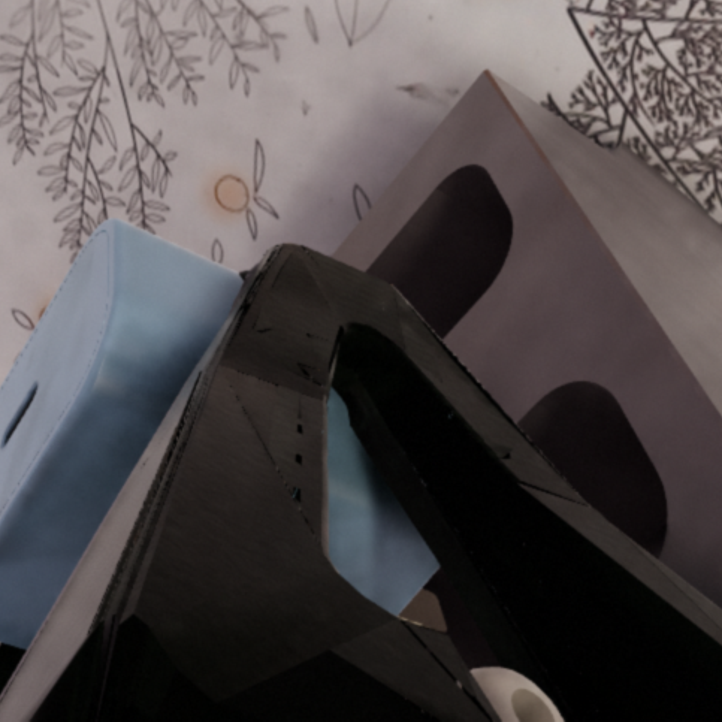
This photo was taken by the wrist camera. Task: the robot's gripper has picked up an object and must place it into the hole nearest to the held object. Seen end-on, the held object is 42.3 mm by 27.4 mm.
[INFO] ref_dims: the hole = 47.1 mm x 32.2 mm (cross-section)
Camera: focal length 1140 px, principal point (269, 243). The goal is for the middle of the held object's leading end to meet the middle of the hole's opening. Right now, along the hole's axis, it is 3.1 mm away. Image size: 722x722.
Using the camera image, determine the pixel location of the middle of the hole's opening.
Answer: (499, 567)

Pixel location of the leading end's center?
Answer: (470, 582)

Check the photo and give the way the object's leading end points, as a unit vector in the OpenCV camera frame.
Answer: [0.85, 0.40, 0.35]

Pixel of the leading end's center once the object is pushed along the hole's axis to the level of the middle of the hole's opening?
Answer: (490, 591)

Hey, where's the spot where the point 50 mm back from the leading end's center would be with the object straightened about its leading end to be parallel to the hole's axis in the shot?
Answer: (102, 414)

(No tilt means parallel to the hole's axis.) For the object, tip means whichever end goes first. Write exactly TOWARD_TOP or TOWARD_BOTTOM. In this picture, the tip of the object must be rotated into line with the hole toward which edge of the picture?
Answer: TOWARD_BOTTOM

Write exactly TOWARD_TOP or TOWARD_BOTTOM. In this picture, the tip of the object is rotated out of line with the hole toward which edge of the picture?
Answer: TOWARD_TOP

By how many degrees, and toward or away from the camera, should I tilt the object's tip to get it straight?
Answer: 2 degrees, away from the camera.

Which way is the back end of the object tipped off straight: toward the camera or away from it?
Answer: The back end is tipped away from the camera.

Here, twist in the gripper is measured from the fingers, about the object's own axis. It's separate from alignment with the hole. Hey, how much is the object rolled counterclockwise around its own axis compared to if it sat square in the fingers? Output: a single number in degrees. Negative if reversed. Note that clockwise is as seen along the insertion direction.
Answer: 5

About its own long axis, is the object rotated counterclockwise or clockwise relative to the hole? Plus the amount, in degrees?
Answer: Counterclockwise, 1°
